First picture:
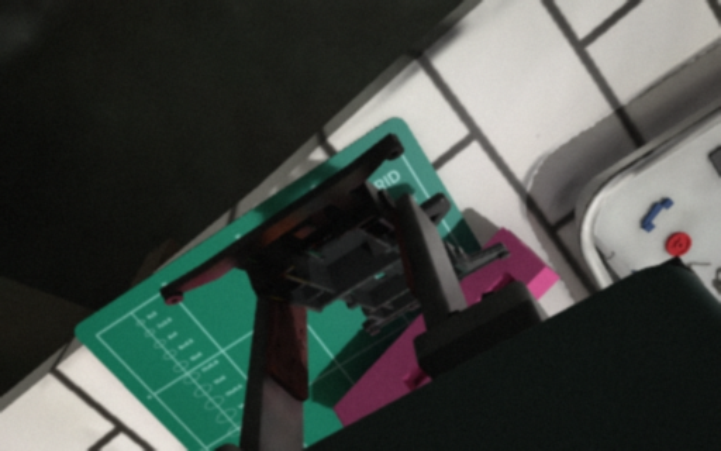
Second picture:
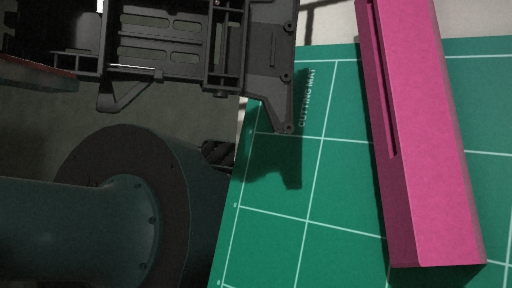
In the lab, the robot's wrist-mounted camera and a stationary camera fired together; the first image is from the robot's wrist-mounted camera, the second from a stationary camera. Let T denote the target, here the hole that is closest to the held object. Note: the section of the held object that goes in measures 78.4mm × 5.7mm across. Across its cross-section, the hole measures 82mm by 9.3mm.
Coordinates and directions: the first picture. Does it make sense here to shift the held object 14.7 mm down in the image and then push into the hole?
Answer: No. Swing the held object's back end 11° away from the camera, pivoting on its leading end. Turn it 15° counterclockwise, as seen from its back end. Then make that move, and guide it straight in.
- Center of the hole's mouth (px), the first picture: [458, 332]
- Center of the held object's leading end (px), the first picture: [437, 291]
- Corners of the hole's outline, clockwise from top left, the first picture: [506, 270], [518, 282], [411, 392], [402, 379]
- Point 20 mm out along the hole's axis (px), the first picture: [440, 325]
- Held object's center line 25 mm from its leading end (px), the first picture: [419, 283]
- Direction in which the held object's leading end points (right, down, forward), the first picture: [0.43, 0.25, 0.87]
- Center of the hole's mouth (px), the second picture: [380, 71]
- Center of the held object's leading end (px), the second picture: [297, 53]
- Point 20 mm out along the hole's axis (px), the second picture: [337, 73]
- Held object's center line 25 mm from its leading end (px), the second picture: [246, 47]
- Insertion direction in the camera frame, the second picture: [1.00, -0.04, 0.02]
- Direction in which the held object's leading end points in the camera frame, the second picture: [0.98, 0.08, 0.17]
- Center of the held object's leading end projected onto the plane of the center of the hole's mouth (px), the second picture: [373, 50]
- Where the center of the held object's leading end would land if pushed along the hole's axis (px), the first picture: [469, 307]
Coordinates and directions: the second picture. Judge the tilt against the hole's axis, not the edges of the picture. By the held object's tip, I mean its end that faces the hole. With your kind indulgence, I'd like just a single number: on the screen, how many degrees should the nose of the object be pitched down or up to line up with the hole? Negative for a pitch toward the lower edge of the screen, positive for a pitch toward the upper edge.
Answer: +8°
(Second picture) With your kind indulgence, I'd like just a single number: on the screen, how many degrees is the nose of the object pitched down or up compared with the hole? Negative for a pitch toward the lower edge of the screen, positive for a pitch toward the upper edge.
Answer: -8°
